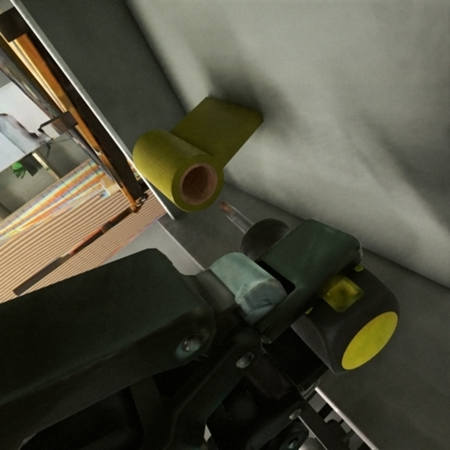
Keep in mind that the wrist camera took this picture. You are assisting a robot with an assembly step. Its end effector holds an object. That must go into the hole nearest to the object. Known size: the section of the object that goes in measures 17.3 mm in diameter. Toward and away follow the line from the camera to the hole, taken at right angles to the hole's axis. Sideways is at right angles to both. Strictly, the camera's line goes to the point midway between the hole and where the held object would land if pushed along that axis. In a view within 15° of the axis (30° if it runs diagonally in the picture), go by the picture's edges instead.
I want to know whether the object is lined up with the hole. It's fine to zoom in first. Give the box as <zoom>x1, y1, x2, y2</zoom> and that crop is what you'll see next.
<zoom>140, 110, 320, 290</zoom>
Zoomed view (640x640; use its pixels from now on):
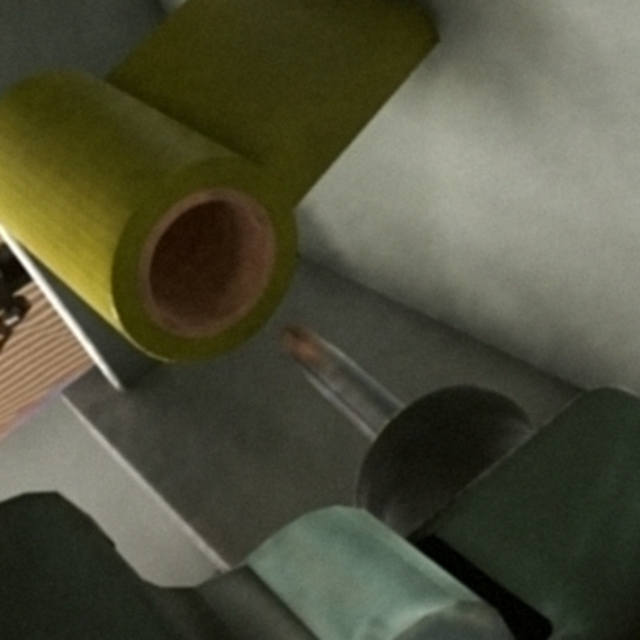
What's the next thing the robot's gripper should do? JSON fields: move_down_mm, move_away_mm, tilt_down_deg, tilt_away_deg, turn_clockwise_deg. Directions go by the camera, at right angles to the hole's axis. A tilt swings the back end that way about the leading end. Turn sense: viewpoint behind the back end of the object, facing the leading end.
{"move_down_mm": -1.2, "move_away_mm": -11.6, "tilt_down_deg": -4, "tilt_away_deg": 5, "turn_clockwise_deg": 0}
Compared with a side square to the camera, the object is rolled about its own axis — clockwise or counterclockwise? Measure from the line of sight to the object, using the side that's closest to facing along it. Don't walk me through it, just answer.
Clockwise
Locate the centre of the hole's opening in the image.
(209, 265)
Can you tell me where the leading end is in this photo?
(283, 328)
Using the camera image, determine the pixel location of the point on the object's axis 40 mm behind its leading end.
(427, 462)
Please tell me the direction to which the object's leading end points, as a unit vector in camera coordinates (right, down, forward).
[-0.45, -0.46, 0.76]
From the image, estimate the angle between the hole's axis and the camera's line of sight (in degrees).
36.9°
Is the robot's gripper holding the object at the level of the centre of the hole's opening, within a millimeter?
No
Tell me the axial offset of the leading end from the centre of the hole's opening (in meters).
0.0084 m
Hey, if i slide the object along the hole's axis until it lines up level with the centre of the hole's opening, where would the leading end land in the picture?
(253, 306)
